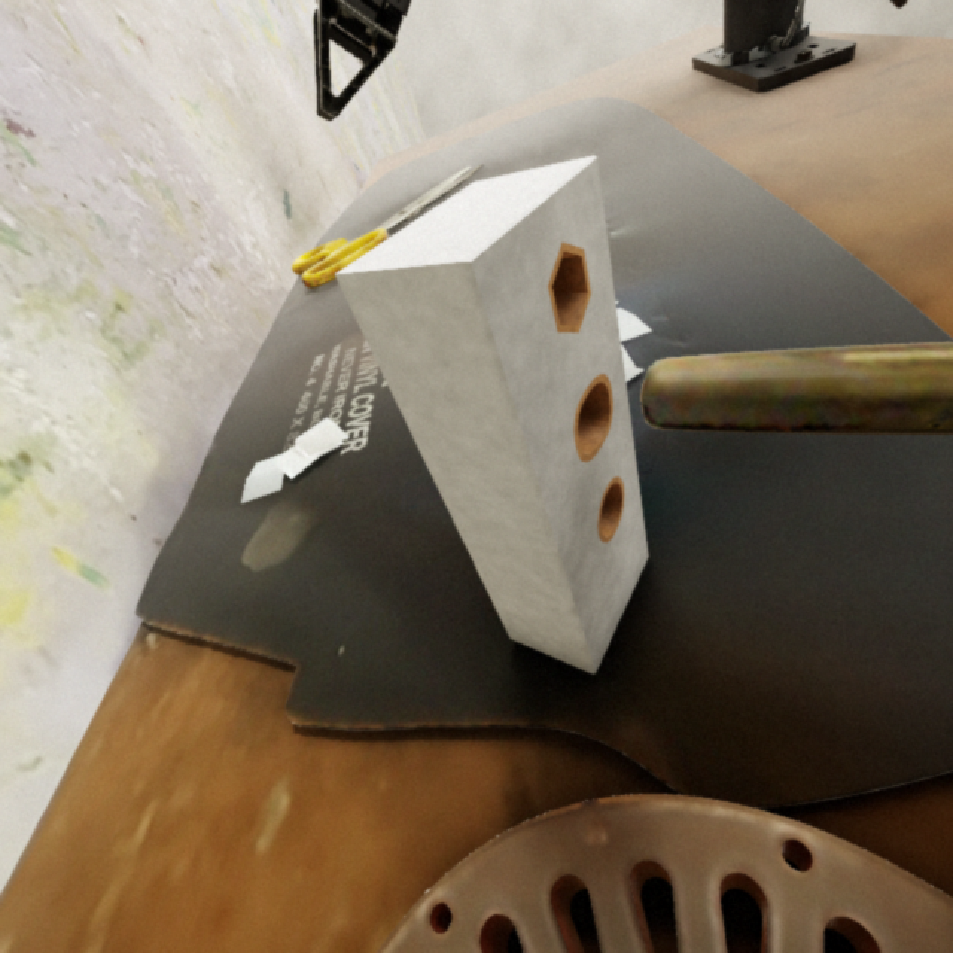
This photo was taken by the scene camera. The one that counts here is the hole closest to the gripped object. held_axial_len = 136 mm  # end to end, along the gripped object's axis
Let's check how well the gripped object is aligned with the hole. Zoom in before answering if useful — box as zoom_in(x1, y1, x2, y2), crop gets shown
zoom_in(360, 140, 910, 690)
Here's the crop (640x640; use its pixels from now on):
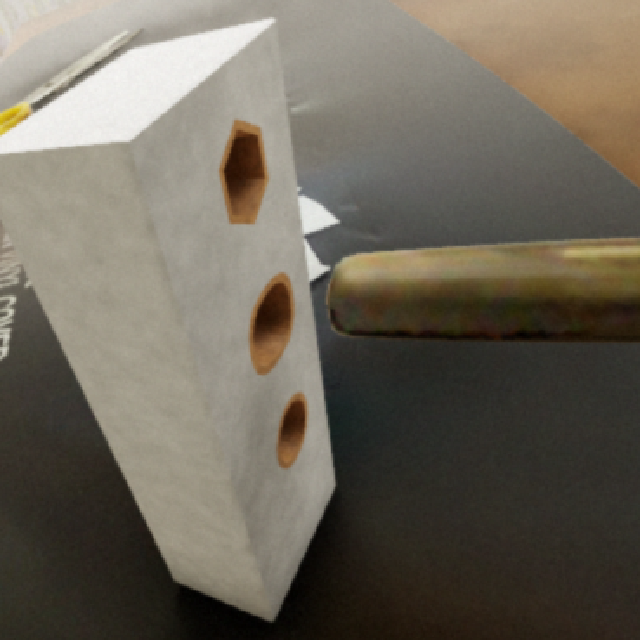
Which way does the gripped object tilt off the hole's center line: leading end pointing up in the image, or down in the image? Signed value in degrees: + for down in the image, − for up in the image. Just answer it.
6
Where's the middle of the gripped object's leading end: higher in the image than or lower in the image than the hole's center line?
Higher
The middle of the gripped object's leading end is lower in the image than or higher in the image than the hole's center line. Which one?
Higher
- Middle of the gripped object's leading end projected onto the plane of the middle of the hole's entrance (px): (275, 292)
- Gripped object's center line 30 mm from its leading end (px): (582, 291)
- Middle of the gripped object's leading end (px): (331, 296)
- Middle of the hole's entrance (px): (273, 324)
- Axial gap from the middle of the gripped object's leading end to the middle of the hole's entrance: 8.9 mm
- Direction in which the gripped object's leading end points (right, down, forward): [-0.87, -0.06, 0.48]
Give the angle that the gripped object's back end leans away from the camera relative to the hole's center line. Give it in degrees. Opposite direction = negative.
7
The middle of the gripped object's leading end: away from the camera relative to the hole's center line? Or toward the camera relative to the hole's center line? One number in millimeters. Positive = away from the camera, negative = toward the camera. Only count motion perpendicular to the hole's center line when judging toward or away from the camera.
-0.7
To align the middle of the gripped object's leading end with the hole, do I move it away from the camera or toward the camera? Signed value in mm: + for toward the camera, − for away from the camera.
-0.7
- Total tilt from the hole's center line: 9 deg
